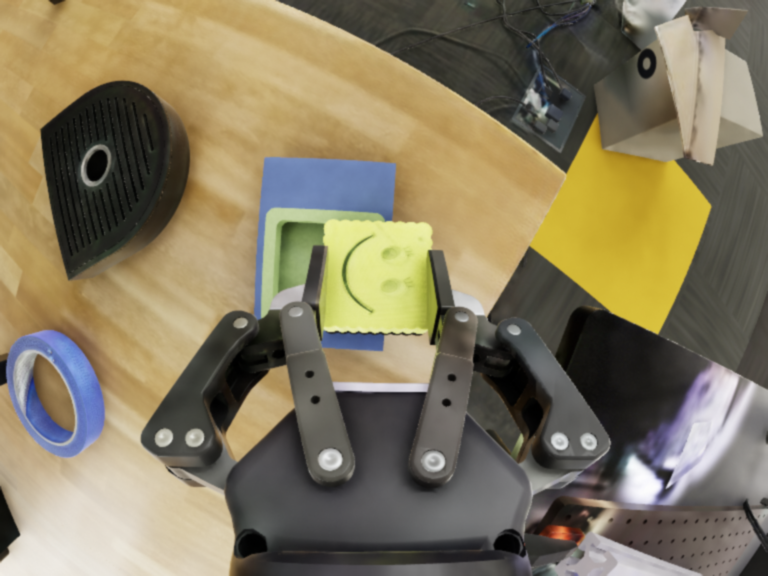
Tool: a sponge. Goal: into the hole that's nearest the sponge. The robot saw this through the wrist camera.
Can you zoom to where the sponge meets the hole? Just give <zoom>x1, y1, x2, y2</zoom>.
<zoom>160, 60, 540, 440</zoom>
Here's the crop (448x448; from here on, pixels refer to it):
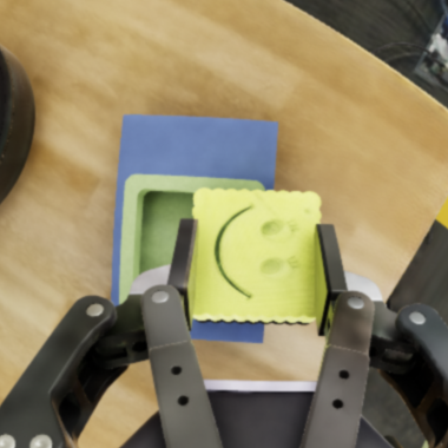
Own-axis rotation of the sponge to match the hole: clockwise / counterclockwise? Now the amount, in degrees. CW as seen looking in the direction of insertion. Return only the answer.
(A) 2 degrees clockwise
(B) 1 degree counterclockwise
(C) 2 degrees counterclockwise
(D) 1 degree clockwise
A
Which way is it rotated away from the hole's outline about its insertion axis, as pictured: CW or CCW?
CCW
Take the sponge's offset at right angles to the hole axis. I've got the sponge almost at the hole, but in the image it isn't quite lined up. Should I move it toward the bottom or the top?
top
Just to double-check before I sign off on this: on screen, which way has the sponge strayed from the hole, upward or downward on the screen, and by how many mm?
Downward, 6.6 mm
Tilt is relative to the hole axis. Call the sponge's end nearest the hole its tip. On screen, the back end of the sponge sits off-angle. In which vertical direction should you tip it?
Down
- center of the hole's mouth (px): [189, 248]
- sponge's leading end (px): [254, 264]
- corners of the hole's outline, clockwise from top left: [137, 188], [251, 194], [243, 308], [132, 300]
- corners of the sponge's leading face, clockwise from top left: [198, 207], [312, 211], [314, 325], [191, 322]
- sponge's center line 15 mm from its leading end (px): [255, 254]
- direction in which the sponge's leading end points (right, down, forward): [-0.05, 0.25, 0.97]
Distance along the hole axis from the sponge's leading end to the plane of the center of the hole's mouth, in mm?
Hard to tell from nearly end-on: about 2 to 23 mm. A look from the side would help.
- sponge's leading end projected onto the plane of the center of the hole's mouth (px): [253, 262]
